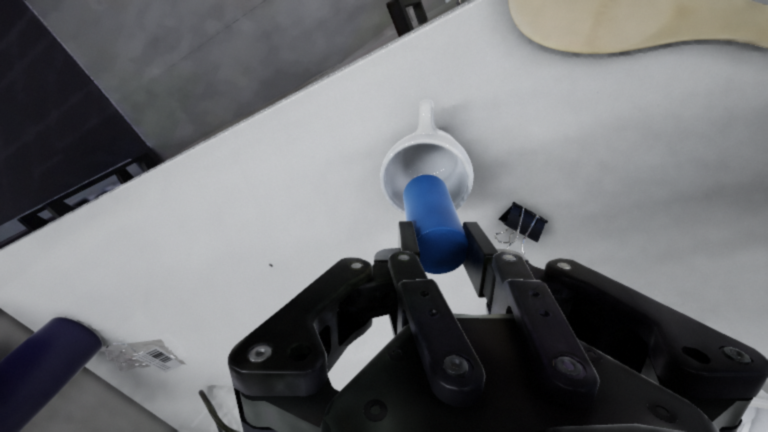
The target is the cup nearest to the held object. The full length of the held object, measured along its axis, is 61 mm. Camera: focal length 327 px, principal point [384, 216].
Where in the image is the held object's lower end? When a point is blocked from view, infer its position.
[425, 194]

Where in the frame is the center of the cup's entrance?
[425, 183]

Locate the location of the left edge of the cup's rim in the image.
[384, 176]

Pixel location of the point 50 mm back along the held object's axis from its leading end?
[436, 239]

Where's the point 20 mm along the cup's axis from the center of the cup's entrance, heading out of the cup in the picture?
[422, 198]

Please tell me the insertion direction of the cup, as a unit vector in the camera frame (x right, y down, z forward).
[0.19, -0.56, 0.81]

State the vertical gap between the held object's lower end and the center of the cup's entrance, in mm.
10 mm

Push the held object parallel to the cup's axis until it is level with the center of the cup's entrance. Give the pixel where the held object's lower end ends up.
[426, 186]

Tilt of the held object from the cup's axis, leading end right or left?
Left

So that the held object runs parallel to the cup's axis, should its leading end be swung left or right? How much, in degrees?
Right, 11°

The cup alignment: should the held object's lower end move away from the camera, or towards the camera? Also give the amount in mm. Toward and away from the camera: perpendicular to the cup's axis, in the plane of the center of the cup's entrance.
Towards, 3 mm

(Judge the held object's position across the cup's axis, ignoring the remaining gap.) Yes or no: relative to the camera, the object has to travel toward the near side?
Yes

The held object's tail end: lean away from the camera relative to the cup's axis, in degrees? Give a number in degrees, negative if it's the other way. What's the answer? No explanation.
-4

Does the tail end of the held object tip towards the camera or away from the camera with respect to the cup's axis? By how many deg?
Towards, 4°
